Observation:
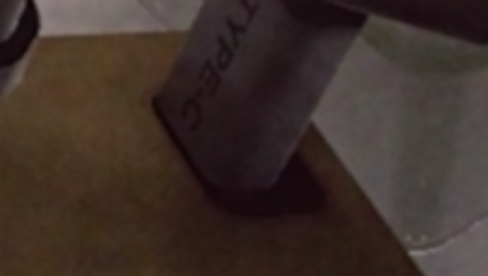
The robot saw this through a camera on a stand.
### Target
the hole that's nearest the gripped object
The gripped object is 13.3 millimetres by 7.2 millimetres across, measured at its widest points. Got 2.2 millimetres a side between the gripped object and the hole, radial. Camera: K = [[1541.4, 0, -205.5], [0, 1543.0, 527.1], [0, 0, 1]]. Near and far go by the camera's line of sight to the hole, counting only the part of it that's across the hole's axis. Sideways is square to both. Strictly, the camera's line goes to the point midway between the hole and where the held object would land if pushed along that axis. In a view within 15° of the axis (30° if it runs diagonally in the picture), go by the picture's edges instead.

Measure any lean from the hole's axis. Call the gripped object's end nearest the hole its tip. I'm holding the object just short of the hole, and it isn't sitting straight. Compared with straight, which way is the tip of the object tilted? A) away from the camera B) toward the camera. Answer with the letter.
B
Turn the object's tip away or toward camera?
away
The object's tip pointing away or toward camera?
toward
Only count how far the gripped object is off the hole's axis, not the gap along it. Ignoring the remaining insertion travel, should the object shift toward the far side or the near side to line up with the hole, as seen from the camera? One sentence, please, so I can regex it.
It should shift toward the far side.
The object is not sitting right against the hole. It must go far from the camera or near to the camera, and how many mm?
Far from the camera, by 2 mm.
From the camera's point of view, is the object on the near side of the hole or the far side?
The near side.
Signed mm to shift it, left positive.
-2 mm
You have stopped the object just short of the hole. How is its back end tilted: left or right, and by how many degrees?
Right, 3°
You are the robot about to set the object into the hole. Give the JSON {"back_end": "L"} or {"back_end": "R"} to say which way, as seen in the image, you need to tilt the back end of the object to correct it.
{"back_end": "L"}
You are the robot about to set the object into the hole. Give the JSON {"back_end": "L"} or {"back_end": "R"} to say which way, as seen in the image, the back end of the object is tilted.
{"back_end": "R"}
